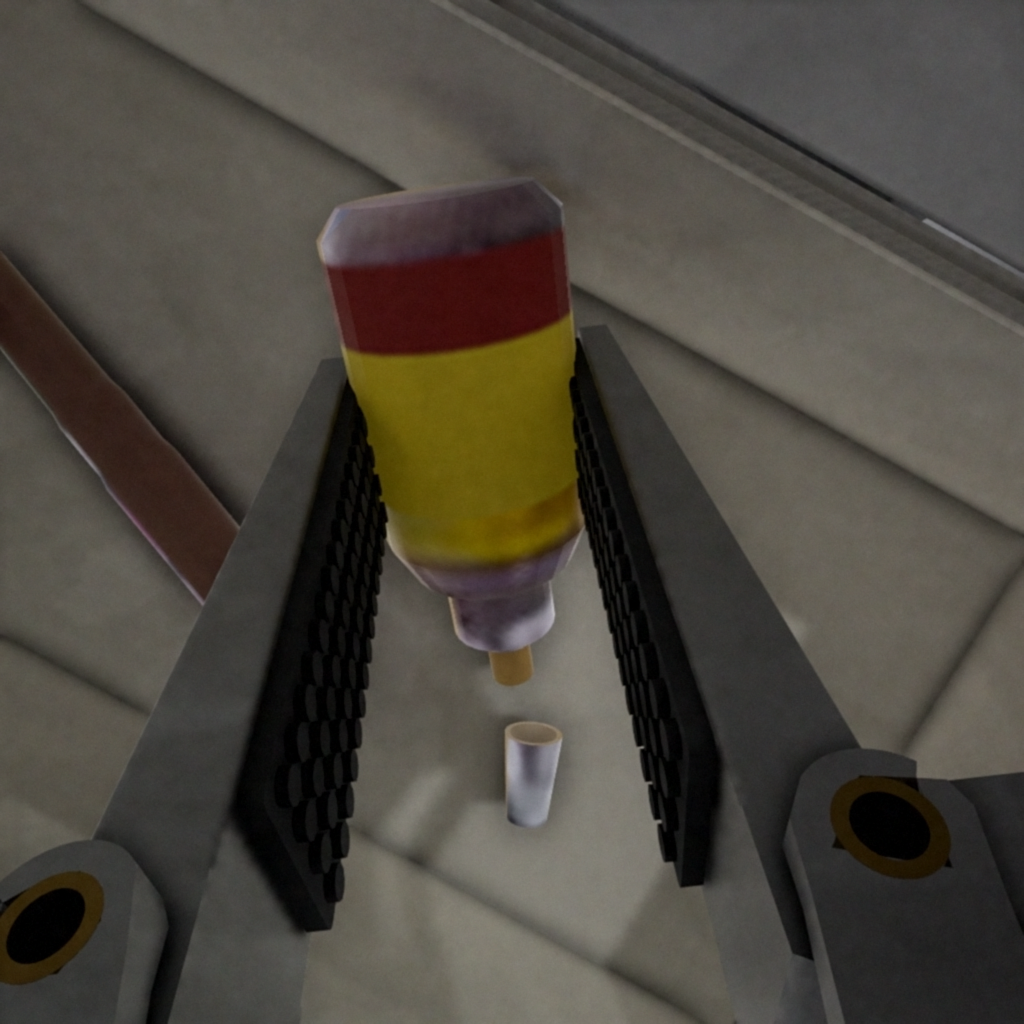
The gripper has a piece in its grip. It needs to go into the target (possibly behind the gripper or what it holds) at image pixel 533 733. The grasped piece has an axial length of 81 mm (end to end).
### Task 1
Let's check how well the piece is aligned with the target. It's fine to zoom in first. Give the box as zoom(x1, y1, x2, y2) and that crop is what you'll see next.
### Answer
zoom(370, 500, 660, 790)
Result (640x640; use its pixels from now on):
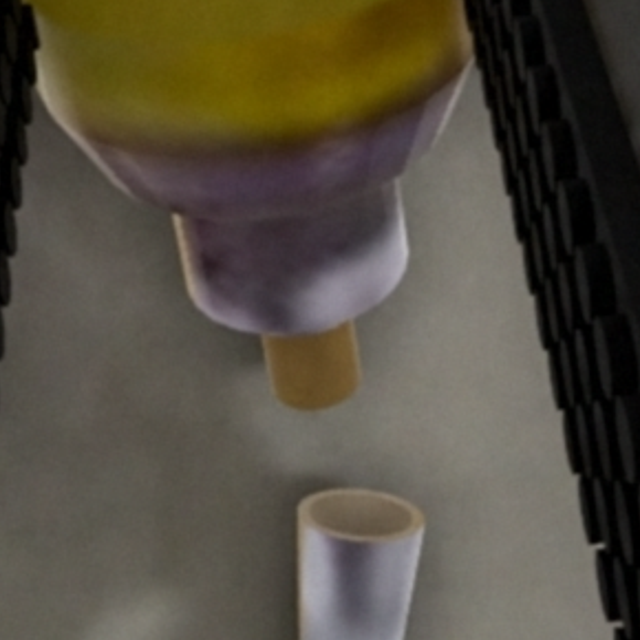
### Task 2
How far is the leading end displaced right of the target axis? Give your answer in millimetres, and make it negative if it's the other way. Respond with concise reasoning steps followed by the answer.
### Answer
Leading end at (316, 379), target at (360, 514)
Gap along the axis ≈ 12.0 mm
Pushed straight in, it lands at (304, 520)
Its miss has a component of 55.6 px left
Scale that way ≈ 12.03 px/mm
Offset = 55.6 / 12.03 = 4.6 mm
Answer: -4.6
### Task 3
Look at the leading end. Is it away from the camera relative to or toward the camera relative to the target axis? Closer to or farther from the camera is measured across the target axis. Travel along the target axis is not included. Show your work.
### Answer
Leading end at (316, 379), target at (360, 514)
Gap along the axis ≈ 12.0 mm
Pushed straight in, it lands at (304, 520)
Its miss has a component of 10.9 px toward the camera
Scale that way ≈ 4.88 px/mm
Offset = 10.9 / 4.88 = 2.2 mm
Answer: Toward
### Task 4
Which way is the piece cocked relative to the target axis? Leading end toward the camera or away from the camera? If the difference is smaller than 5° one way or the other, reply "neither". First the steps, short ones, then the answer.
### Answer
If it were straight, the piece would be seen about 72° from end-on
It's seen about 51° from end-on
Its rear end leans 72 - 51 = 21° toward the camera, so its leading end points away from the camera
Answer: Away
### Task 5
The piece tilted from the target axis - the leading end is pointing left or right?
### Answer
Right
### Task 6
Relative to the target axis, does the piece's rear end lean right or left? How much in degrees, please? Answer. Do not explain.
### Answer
Left, 11°
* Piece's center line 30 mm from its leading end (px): (264, 60)
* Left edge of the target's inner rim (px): (308, 509)
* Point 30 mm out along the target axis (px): (391, 163)
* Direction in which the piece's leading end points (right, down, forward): [0.13, 0.88, 0.46]
